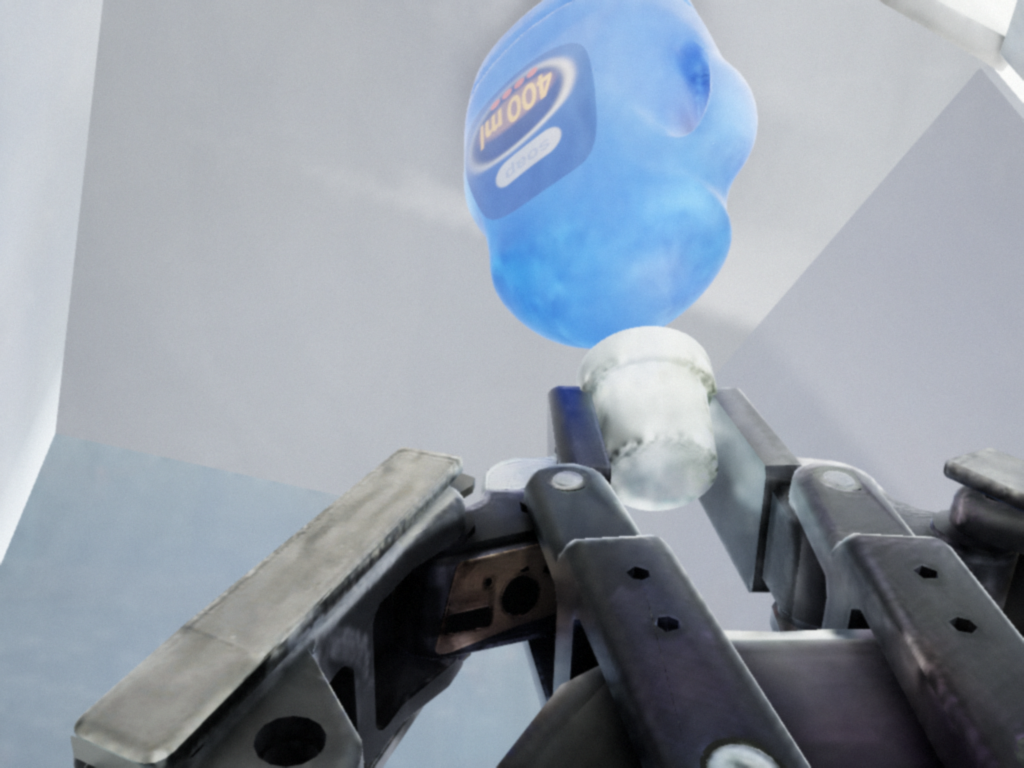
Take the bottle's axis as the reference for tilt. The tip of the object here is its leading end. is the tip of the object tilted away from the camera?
yes
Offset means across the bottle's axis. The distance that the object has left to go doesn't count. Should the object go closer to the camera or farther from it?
Farther
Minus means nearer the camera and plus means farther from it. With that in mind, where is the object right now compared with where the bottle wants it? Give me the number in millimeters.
-3.3 mm
